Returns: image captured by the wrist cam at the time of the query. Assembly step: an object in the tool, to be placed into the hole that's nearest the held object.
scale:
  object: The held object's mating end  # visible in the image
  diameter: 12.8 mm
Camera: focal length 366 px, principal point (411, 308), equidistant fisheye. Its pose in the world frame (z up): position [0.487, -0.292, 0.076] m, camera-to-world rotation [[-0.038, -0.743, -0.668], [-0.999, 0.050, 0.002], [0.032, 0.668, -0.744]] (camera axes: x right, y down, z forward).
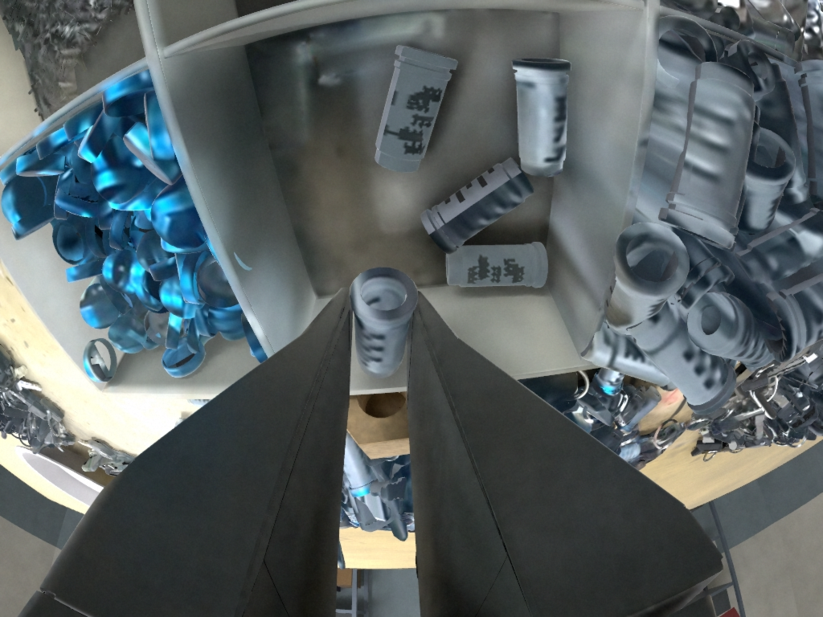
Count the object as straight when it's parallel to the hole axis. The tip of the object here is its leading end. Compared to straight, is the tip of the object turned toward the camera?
Yes
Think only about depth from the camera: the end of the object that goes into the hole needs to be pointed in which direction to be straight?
Away from the camera
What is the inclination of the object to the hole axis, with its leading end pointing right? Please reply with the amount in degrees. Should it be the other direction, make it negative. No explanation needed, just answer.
-8.6
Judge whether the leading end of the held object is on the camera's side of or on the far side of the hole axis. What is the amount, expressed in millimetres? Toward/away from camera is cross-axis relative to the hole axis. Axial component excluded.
5 mm to the far side
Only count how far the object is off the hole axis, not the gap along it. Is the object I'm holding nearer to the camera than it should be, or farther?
It's farther than it should be.
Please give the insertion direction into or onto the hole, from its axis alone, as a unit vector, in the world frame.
[-0.96, 0.00, -0.28]
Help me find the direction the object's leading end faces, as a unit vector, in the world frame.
[-0.97, 0.13, -0.20]
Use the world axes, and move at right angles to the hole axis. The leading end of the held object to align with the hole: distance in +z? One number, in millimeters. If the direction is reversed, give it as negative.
6
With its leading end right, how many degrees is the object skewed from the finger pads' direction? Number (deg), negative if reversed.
-0.2
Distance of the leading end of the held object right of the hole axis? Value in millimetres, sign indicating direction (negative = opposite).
2
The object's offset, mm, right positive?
2 mm
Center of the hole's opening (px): (381, 393)
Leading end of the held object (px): (379, 360)
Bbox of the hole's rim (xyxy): [356, 370, 406, 417]
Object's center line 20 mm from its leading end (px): (382, 318)
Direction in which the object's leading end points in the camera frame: [-0.10, 0.60, 0.80]
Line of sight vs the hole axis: 19.7°
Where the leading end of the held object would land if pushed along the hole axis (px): (383, 375)
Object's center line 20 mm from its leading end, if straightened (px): (370, 324)
